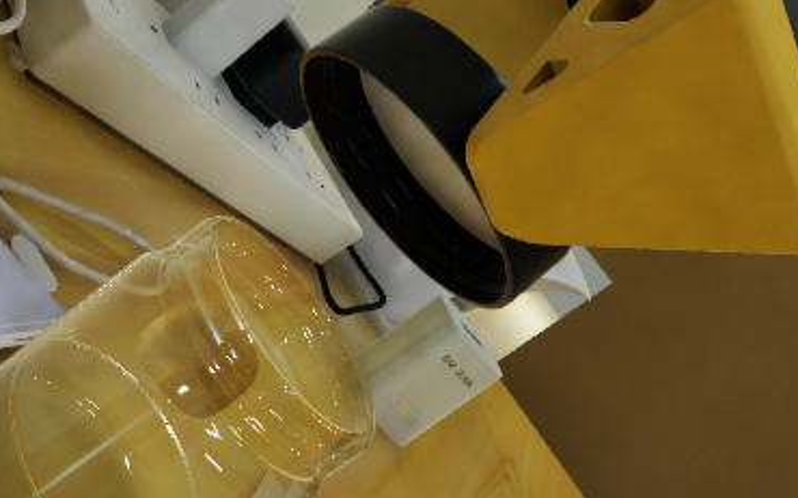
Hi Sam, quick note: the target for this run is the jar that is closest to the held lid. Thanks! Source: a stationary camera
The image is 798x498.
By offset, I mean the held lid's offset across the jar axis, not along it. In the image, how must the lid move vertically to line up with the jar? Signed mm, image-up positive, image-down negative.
-8.4 mm
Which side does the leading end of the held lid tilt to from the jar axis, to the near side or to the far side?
Near side
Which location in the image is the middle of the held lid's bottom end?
(393, 183)
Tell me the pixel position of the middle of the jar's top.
(294, 322)
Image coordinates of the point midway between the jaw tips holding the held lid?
(387, 160)
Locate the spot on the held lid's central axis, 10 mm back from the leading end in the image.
(441, 147)
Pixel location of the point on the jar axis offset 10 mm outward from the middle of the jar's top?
(342, 287)
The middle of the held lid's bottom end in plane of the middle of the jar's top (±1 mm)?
No
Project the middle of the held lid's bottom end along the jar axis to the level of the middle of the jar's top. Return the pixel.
(258, 284)
